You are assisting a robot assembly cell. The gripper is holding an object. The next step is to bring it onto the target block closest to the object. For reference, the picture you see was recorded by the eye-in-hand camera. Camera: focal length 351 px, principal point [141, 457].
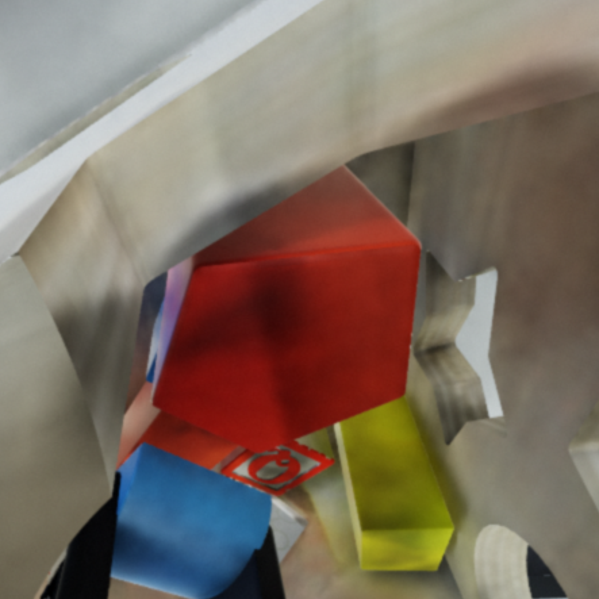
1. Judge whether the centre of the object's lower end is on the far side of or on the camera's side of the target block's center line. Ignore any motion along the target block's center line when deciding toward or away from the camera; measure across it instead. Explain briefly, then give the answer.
Leading end at [158, 508], target block at [163, 469]
Gap along the axis ≈ 36.0 mm
Pushed straight on, it lands at [168, 404]
Its miss has a component of 64.3 px towards the camera
Scale that way ≈ 1.95 px/mm
Offset = 64.3 / 1.95 = 33.0 mm
=> Camera's side
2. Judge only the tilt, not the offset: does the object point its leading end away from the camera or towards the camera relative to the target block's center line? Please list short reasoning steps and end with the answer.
If it were straight, the object would be seen about 60° from end-on
It's seen about 64° from end-on
Its back end leans 64 - 60 = 4° away from the camera, so its leading end points towards the camera
=> Towards
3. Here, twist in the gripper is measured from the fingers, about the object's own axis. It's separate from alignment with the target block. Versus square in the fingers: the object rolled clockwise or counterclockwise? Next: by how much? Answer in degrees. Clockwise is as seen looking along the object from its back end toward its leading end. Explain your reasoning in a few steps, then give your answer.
Across its leading end, its midline runs from [99, 487] to [210, 527]
Square in the fingers, that would run from [97, 489] to [213, 525]
So it's rolled about 4° clockwise
=> 4° clockwise
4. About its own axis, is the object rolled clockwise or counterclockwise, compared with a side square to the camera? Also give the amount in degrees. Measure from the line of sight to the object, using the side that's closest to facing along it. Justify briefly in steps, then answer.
Across its leading end, its midline runs from [99, 487] to [210, 527]
Square to the camera, that would run from [95, 500] to [222, 516]
So it's rolled about 27° clockwise
=> 27° clockwise
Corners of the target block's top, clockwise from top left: [168, 400], [251, 437], [161, 514], [98, 493]
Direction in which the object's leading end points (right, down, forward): [0.13, -0.82, 0.56]
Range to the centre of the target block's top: 13.2 cm
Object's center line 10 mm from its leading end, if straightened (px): [154, 547]
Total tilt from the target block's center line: 4°
